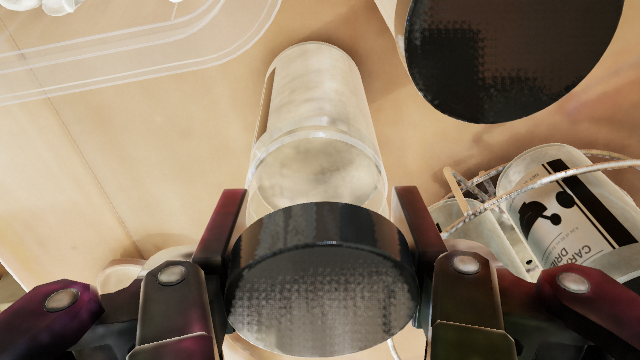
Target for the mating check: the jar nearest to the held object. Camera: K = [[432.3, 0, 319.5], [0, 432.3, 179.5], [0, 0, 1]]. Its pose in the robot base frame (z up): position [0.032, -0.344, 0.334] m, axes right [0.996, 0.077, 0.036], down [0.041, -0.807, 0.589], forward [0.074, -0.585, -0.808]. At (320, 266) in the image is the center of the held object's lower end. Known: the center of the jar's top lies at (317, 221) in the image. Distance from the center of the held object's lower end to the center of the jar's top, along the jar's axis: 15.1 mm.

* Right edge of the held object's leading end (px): (409, 261)
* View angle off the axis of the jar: 42°
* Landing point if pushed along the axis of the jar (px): (318, 225)
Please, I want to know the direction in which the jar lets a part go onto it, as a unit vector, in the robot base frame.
[0.00, 0.00, -1.00]
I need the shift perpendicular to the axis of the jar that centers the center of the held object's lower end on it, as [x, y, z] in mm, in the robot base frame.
[-0.3, 1.3, 0.0]
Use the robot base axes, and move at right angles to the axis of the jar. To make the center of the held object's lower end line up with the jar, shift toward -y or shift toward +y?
+y
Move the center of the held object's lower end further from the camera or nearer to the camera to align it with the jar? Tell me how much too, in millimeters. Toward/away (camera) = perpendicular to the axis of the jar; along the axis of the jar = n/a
Nearer, 1.3 mm
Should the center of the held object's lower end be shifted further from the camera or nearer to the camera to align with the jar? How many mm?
Nearer, 1.3 mm
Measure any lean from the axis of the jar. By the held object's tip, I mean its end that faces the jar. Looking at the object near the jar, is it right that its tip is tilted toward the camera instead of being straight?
Yes
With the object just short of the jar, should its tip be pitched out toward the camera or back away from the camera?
Back away from the camera
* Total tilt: 4°
